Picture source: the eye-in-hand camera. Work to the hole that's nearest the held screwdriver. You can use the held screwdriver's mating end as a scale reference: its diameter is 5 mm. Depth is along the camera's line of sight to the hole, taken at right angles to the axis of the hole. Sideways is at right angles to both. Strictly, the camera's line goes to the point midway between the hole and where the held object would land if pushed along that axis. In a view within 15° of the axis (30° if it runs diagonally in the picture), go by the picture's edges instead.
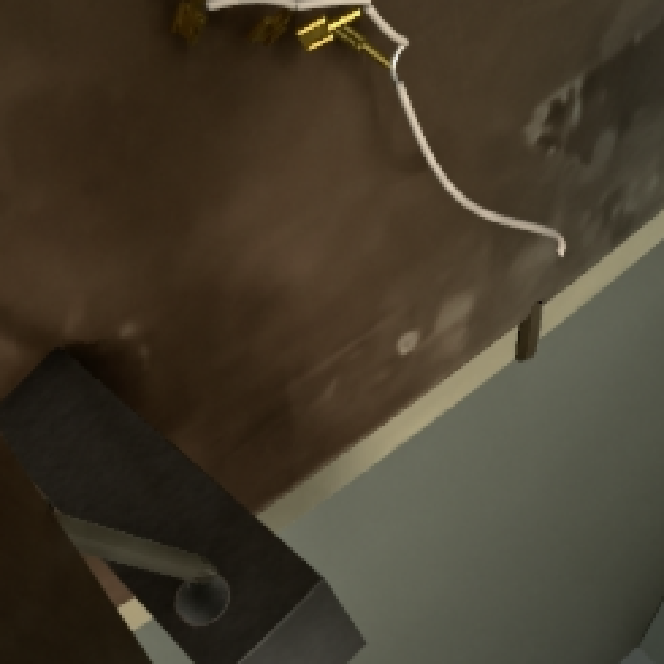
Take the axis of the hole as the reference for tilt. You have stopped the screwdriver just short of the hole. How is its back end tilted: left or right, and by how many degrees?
Left, 18°
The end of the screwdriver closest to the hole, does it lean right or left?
It leans right.
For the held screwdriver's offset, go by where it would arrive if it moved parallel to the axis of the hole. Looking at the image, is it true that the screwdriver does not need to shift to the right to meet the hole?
Yes
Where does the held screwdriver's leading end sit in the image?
[215, 573]
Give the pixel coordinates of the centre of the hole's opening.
[202, 598]
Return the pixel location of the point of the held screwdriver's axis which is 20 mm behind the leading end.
[148, 555]
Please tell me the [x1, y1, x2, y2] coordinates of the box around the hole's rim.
[177, 573, 227, 624]
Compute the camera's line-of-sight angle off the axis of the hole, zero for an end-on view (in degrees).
31
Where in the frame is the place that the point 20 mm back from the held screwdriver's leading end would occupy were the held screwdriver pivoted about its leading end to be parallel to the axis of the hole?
[173, 529]
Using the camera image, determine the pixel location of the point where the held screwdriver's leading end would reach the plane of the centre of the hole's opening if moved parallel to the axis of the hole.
[223, 582]
